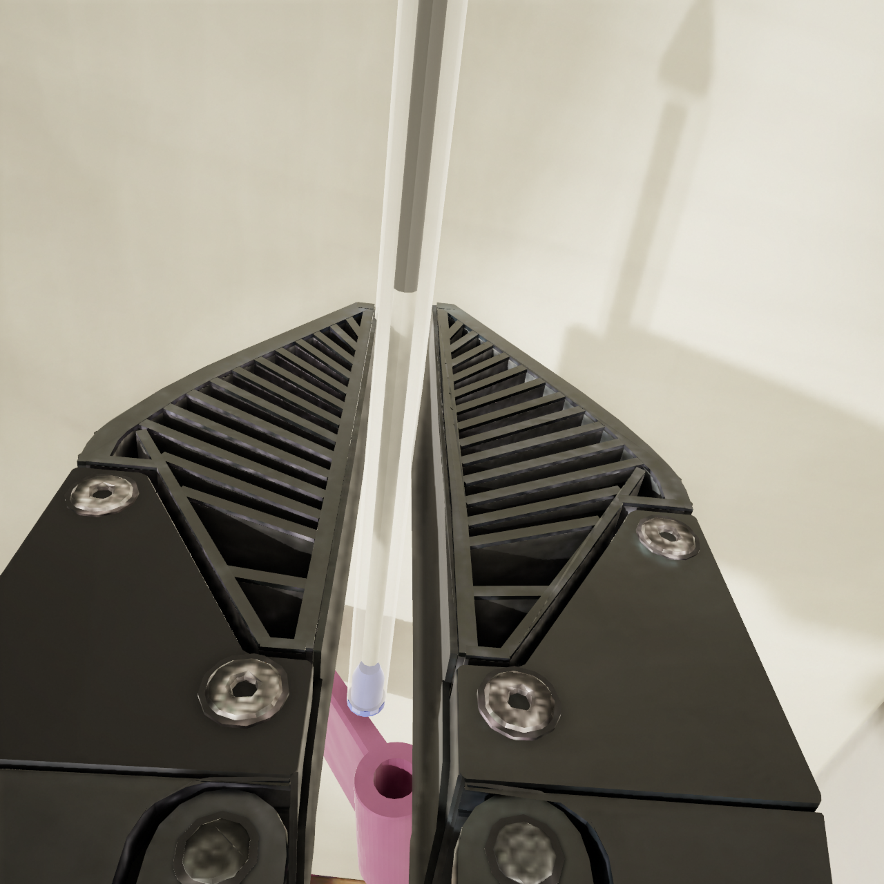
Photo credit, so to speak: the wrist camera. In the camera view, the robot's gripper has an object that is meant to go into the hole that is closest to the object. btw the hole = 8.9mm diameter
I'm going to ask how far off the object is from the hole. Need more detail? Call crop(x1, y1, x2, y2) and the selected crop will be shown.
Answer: crop(200, 540, 520, 860)
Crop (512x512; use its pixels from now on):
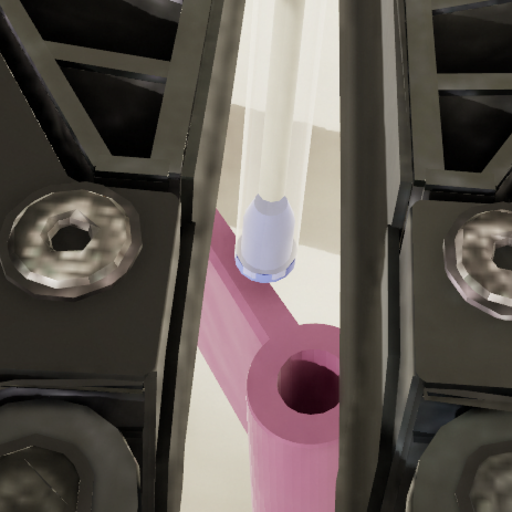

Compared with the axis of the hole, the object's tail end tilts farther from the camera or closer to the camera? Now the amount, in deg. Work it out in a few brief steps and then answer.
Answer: If it were straight, the object would be seen about 38° from end-on
It's seen about 37° from end-on
Its tail end leans 38 - 37 = 1° closer to the camera, so its leading end points farther from the camera
Answer: closer, 1°

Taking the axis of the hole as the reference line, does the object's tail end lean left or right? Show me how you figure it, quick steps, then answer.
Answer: Leading end at (265, 261)
30 mm back along its center line: (281, 86)
If it were straight, that would be at (259, 85)
The difference has a component of 22.9 px right
At about 9.18 px/mm, that's 22.9 / 9.18 = 2.5 mm
Its tail end leans asin(2.5 / 30) = 5° that way, so its leading end points left
Answer: right

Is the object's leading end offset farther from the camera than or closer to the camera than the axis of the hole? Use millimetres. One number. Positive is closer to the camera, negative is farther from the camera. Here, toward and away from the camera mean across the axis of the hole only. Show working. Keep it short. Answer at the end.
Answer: Leading end at (265, 261), hole at (312, 381)
Gap along the axis ≈ 13.7 mm
Pushed straight in, it lands at (267, 330)
Its miss has a component of 53.3 px farther from the camera
Scale that way ≈ 7.11 px/mm
Offset = 53.3 / 7.11 = 7.5 mm
Answer: -7.5

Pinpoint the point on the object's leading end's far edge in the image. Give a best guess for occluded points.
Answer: (265, 236)

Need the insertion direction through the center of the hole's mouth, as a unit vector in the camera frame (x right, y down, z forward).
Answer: [-0.03, 0.84, 0.55]

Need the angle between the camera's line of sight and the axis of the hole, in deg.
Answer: 33°

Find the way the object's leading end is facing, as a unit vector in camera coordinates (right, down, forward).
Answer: [-0.12, 0.83, 0.55]

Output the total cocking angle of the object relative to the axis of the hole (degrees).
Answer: 5°
